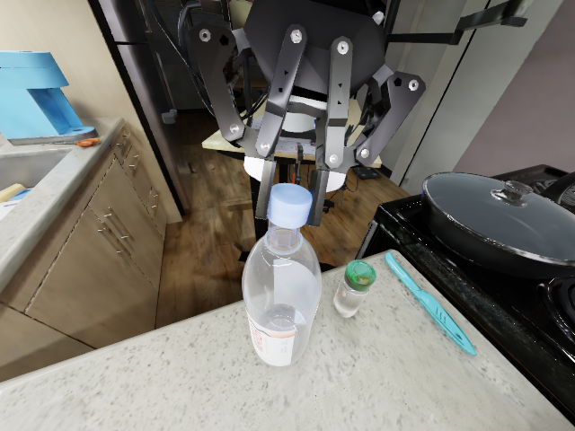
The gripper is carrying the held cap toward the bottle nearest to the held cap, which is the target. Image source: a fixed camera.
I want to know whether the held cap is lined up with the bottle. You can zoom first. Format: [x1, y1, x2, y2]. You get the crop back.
[230, 140, 330, 240]
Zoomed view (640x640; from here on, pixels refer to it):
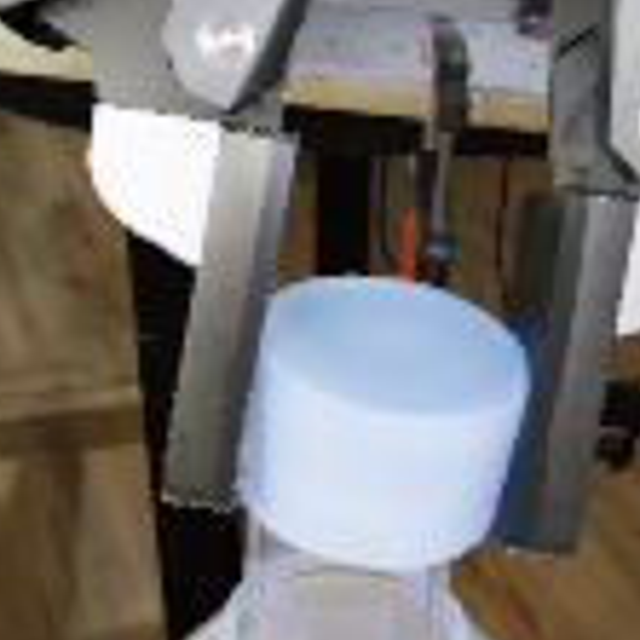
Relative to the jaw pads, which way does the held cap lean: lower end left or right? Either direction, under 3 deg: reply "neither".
neither
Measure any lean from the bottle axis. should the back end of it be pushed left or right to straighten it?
left
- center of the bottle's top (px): (347, 531)
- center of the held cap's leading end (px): (364, 481)
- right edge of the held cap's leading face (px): (495, 501)
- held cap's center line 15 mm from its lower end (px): (389, 368)
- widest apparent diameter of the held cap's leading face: 268 px
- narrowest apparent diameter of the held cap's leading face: 156 px
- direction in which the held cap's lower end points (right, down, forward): [-0.17, 0.79, 0.58]
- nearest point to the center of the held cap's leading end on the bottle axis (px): (348, 492)
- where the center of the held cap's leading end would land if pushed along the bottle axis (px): (363, 519)
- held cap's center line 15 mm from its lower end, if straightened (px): (369, 373)
